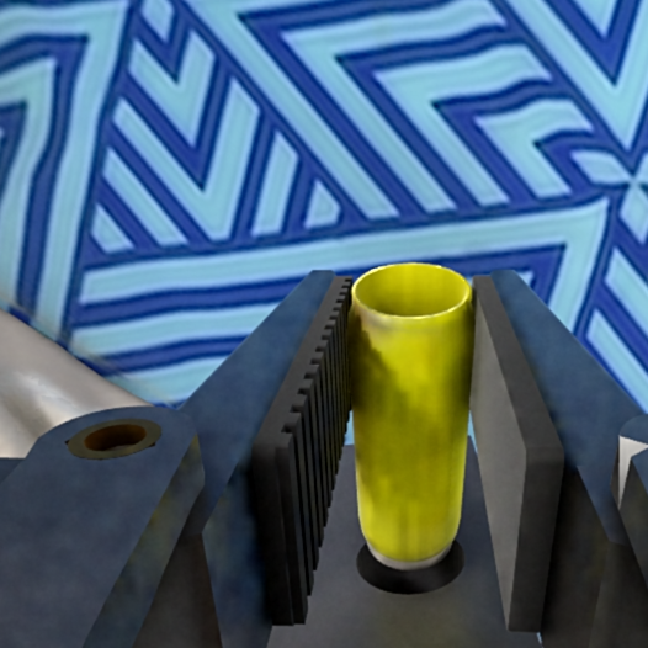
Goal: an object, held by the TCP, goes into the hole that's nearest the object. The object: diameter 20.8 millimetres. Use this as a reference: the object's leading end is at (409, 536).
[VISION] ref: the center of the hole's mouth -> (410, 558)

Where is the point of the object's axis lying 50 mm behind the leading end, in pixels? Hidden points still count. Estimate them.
(411, 330)

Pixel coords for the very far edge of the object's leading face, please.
(407, 505)

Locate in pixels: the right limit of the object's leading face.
(452, 535)

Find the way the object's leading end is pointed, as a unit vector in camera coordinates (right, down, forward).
[0.02, 0.74, 0.67]

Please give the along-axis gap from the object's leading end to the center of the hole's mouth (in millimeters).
6 mm

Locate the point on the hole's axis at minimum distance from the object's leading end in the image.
(409, 536)

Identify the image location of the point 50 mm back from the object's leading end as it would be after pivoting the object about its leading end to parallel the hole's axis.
(394, 303)

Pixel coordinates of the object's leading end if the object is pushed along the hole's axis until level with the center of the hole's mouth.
(410, 557)

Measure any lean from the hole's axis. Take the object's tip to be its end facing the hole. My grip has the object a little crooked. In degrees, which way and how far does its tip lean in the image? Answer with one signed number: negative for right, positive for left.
3°

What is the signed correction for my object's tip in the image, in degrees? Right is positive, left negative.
3°

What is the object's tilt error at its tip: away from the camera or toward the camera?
The tip is off by 14° away from the camera.
